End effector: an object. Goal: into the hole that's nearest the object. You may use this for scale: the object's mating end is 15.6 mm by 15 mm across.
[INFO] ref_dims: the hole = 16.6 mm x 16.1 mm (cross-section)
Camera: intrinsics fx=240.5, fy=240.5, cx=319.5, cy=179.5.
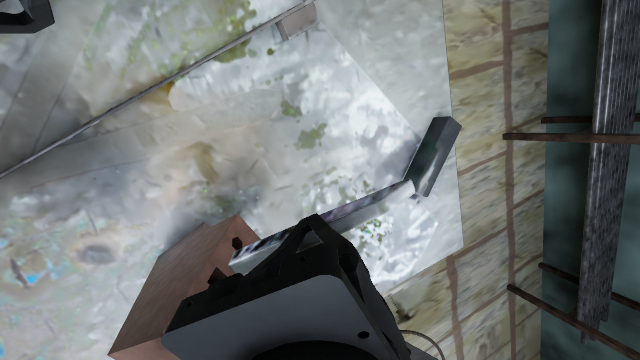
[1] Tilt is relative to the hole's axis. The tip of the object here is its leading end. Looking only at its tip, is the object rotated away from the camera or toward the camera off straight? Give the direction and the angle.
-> Toward the camera, 8°

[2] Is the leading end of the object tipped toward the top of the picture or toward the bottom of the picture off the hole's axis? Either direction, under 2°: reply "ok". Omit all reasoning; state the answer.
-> ok

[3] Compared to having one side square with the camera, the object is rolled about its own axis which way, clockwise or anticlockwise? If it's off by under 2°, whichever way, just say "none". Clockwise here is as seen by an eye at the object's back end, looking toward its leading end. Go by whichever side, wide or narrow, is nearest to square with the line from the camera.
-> anticlockwise

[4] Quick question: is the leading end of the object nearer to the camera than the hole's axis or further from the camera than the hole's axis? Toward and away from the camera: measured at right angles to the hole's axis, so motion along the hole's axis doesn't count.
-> nearer

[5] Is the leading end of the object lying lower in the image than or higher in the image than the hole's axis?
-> higher

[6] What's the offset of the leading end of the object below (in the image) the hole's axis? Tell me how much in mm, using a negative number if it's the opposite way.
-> -6.1

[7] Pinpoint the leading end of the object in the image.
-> (235, 264)

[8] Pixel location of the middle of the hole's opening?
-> (218, 279)

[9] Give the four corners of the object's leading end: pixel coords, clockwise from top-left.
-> (233, 251), (243, 263), (238, 277), (227, 265)

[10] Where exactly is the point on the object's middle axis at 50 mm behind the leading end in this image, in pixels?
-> (290, 240)

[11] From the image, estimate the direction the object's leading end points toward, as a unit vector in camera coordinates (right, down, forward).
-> [-0.89, 0.42, 0.19]

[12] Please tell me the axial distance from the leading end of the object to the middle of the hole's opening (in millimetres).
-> 32.2 mm

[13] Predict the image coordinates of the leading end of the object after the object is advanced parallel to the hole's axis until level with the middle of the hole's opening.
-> (207, 276)
